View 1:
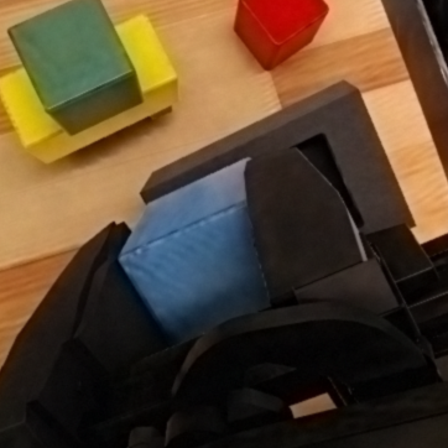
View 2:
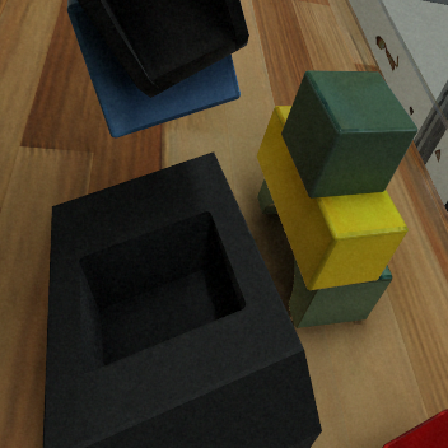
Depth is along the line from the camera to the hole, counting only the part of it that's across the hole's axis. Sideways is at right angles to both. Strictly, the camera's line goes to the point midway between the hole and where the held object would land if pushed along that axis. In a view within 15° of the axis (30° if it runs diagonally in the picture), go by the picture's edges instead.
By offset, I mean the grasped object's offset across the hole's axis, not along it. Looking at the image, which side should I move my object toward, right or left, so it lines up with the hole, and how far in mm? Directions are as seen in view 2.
Left, 15.3 mm

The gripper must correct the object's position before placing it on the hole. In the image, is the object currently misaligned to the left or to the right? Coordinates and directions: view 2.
To the right

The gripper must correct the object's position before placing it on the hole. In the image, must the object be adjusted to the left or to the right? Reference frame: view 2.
To the left

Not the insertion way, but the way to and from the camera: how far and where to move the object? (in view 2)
16.1 mm closer to the camera
